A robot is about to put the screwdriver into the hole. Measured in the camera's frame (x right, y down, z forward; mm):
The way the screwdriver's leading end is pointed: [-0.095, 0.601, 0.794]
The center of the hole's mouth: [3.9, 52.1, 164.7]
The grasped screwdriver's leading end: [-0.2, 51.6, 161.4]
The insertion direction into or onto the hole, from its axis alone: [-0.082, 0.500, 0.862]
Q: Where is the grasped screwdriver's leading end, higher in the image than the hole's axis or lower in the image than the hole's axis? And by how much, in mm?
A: lower, 1.2 mm
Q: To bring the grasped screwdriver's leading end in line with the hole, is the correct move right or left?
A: right
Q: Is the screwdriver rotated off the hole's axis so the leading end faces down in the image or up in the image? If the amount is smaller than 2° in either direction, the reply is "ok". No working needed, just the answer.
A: down
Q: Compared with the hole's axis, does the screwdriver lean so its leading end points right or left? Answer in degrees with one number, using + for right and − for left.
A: -1
